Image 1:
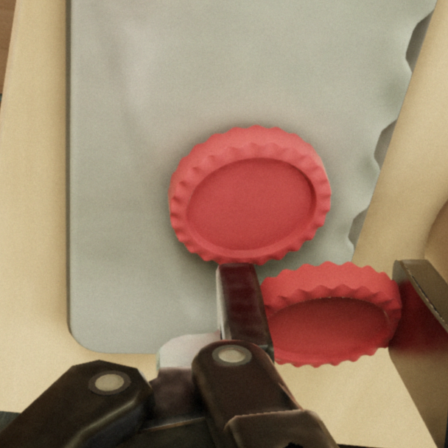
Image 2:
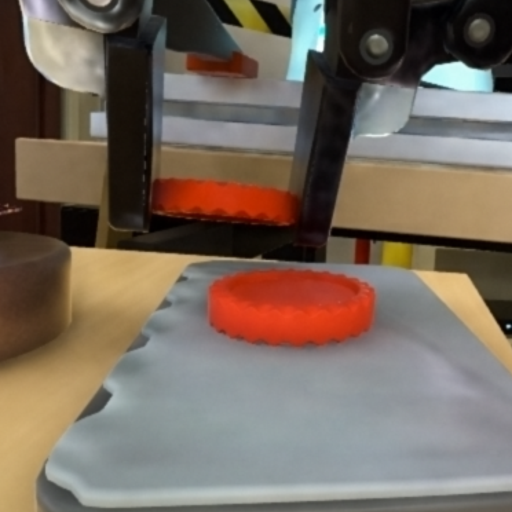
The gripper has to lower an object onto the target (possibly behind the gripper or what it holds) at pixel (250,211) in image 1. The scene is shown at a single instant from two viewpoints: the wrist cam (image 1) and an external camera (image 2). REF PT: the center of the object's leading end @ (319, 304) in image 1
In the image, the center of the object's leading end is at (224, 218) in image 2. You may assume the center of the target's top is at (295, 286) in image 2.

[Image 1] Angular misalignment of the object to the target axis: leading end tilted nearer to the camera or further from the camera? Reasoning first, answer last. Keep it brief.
If it were straight, the object would be seen about 49° from end-on
It's seen about 59° from end-on
Its back end leans 59 - 49 = 10° further from the camera, so its leading end points nearer to the camera
So: Nearer

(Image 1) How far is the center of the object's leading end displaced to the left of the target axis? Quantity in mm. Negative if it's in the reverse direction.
-8.7

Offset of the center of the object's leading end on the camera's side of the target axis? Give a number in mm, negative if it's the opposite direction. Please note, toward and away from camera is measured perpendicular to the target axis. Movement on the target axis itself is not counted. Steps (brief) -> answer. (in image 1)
Image 1: leading end at (319, 304), target at (250, 211)
Image 2: leading end at (224, 218), target at (295, 286)
Let g be the gap along the axis, d the offset away from image 1's camera, and s the offset to the right in image 1
s ≈ 8.7 mm
In image 1 it looks 21.6 mm out along the axis: 0.67 g + 0.74 d - 0.03 s = 21.6
In image 2 it looks 14.0 mm out along the axis: 0.97 g + 0.24 d - 0.1 s = 14.0
Solving: g = 10.3 mm, d = 20.2 mm
So: -20.2
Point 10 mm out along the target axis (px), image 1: (258, 245)
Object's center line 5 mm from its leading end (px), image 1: (322, 325)
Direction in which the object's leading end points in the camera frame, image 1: [0.00, -0.83, 0.56]
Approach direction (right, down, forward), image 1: [-0.05, -0.71, 0.71]
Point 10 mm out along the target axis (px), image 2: (297, 236)
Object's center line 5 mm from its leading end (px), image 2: (227, 195)
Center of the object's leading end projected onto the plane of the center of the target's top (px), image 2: (223, 266)
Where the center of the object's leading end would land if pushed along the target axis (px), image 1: (309, 268)

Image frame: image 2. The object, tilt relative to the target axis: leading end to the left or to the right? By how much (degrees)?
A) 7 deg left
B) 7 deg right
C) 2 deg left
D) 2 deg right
C

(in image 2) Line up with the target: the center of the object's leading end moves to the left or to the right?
Right

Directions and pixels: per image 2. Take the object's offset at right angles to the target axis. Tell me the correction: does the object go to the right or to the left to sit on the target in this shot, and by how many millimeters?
To the right, 14.6 millimeters
